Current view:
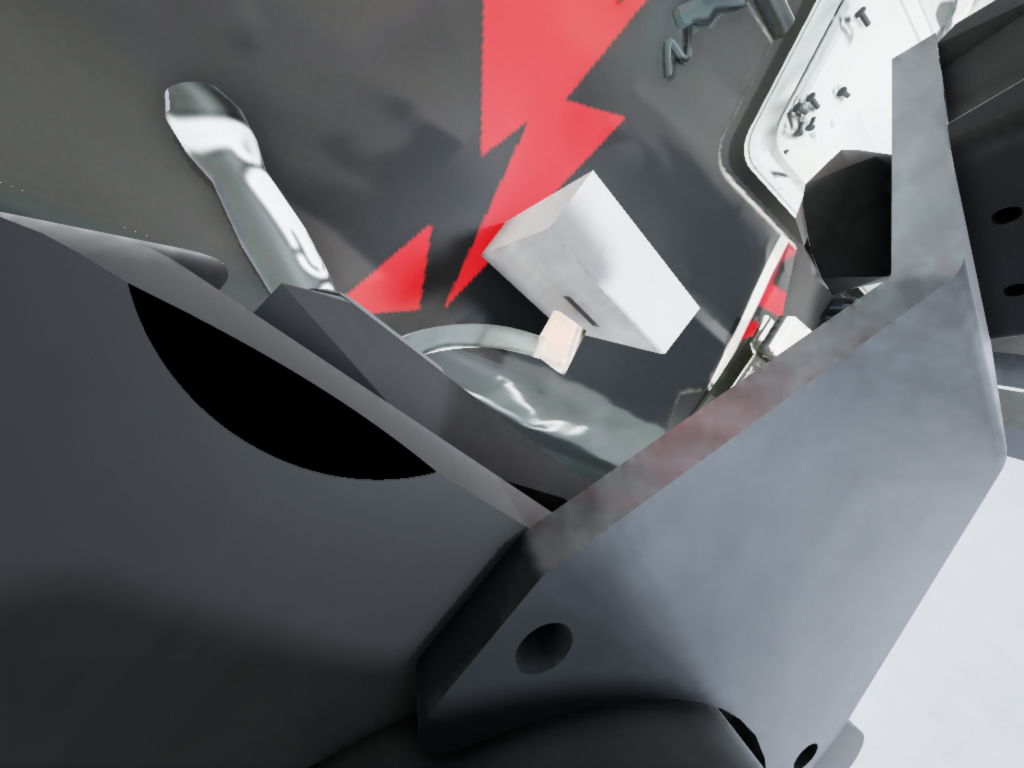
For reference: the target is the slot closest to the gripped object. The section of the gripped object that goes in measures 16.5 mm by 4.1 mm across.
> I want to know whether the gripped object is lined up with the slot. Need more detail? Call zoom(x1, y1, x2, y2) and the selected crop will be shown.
zoom(430, 290, 600, 460)
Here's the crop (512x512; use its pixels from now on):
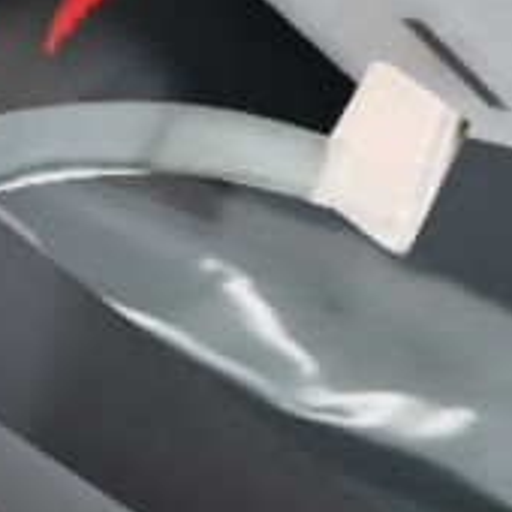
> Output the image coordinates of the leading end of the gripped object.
[434, 92]
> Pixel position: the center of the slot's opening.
[457, 66]
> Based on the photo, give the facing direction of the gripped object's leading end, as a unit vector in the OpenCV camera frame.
[0.61, -0.79, -0.01]
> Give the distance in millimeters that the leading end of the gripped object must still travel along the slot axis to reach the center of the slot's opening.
3.7 mm
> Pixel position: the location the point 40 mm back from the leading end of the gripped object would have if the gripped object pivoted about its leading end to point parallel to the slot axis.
[241, 345]
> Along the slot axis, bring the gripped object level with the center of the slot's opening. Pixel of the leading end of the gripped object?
[452, 68]
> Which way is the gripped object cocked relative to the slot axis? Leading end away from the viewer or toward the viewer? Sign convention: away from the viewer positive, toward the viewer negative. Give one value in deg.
0
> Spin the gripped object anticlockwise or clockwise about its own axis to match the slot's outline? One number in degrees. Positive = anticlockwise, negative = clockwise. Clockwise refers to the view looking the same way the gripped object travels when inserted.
0
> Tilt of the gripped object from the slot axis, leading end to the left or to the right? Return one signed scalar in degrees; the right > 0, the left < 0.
0
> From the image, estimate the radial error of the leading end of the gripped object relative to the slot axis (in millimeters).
2.3 mm
